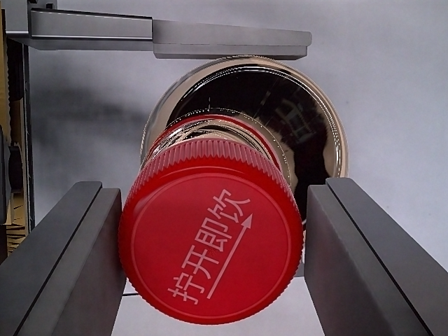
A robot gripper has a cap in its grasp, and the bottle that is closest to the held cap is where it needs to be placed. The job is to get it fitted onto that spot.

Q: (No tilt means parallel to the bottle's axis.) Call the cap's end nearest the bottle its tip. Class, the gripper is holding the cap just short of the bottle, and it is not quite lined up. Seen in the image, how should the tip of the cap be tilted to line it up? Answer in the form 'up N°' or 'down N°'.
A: down 11°
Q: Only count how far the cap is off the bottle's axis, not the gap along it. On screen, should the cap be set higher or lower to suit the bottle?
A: higher
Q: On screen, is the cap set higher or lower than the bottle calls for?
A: lower
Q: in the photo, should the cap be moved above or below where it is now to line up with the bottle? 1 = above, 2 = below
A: 1
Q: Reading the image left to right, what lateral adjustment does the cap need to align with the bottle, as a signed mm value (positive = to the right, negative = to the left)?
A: -3.2 mm
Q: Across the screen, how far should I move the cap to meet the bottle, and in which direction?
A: 3.2 mm to the left
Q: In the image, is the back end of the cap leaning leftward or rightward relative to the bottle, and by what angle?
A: Rightward, 12°
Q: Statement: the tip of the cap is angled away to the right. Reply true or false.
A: false
